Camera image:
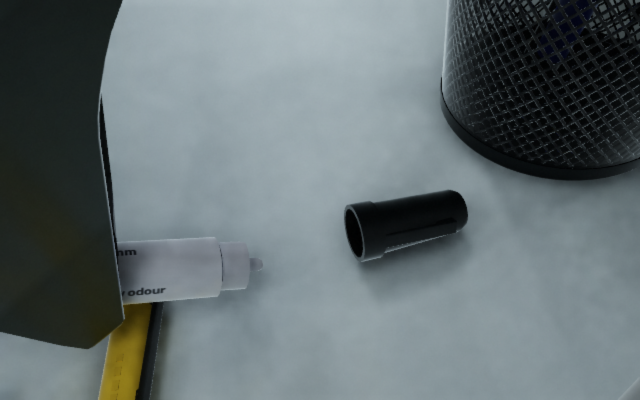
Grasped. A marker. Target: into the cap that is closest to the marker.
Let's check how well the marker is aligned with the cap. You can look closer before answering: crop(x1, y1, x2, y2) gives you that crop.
crop(100, 40, 460, 400)
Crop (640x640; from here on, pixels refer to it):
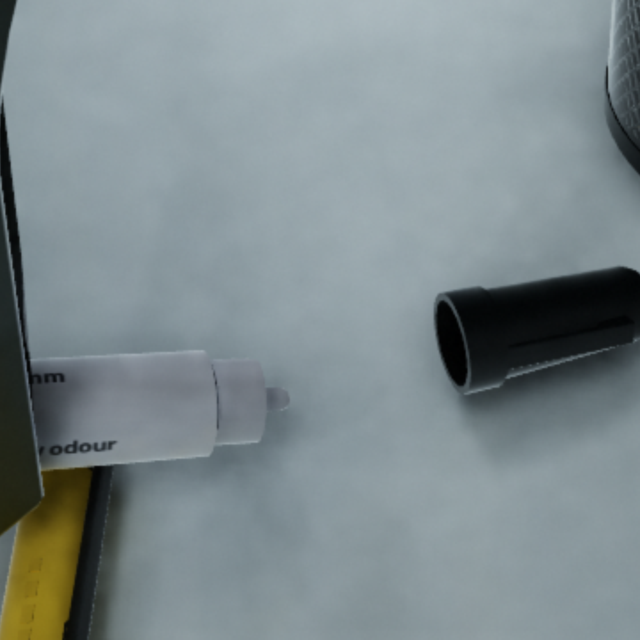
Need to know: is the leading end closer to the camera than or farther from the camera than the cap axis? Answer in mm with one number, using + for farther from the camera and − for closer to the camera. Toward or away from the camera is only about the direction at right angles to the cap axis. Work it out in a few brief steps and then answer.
Leading end at [289, 398], cap at [451, 343]
Gap along the axis ≈ 26.9 mm
Pushed straight in, it lands at [454, 359]
Its miss has a component of 1.0 px farther from the camera
Scale that way ≈ 1.73 px/mm
Offset = 1.0 / 1.73 = 0.6 mm
Answer: 0.6
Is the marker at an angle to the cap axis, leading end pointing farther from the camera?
Yes
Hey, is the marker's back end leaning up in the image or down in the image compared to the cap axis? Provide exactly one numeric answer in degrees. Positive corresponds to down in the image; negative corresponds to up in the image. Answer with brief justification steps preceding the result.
Leading end at [289, 398]
30 mm back along its center line: [86, 412]
If it were straight, that would be at [89, 445]
The difference has a component of 32.1 px up in the image
At about 6.97 px/mm, that's 32.1 / 6.97 = 4.6 mm
Its back end leans asin(4.6 / 30) = 9° that way, so its leading end points down in the image
Answer: -9
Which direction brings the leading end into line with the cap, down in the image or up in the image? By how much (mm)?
2.6 mm up
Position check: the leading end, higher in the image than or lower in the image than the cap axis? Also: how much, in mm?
2.6 mm lower
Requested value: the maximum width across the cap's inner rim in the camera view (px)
88
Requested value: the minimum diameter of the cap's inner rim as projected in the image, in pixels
24
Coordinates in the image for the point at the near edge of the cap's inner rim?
[463, 340]
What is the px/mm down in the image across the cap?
6.3
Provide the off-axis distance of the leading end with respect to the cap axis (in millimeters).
2.7
